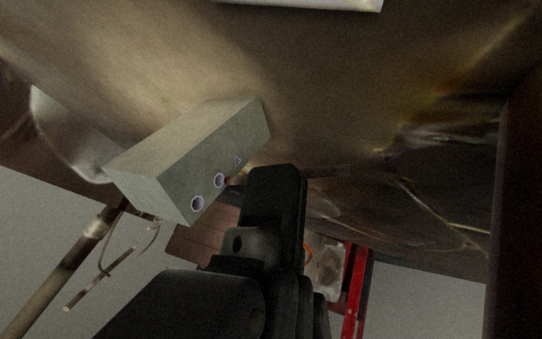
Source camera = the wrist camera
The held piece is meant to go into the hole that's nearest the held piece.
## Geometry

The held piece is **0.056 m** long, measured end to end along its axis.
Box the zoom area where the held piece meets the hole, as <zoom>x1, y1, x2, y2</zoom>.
<zoom>180, 150, 280, 250</zoom>
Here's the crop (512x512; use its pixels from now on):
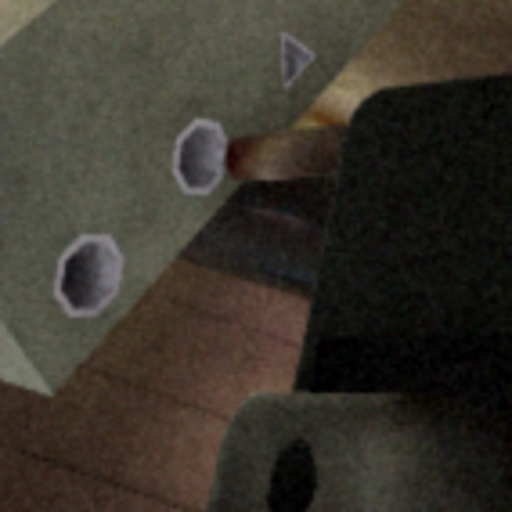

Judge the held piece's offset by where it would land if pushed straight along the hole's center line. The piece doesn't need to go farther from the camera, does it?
No, it doesn't.

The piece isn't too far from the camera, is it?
Yes, it is.

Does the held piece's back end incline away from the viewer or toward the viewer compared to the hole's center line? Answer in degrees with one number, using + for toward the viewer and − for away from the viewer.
-3

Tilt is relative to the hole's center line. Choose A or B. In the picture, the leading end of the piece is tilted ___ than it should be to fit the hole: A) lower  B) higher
A

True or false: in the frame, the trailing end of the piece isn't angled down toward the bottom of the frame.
True

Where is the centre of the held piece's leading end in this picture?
[239, 158]

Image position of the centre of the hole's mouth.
[201, 157]

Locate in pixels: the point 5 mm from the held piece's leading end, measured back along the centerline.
[283, 154]

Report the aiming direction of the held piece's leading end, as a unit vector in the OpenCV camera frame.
[-0.89, 0.09, 0.45]

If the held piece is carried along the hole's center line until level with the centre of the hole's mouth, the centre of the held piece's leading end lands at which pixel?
[227, 156]
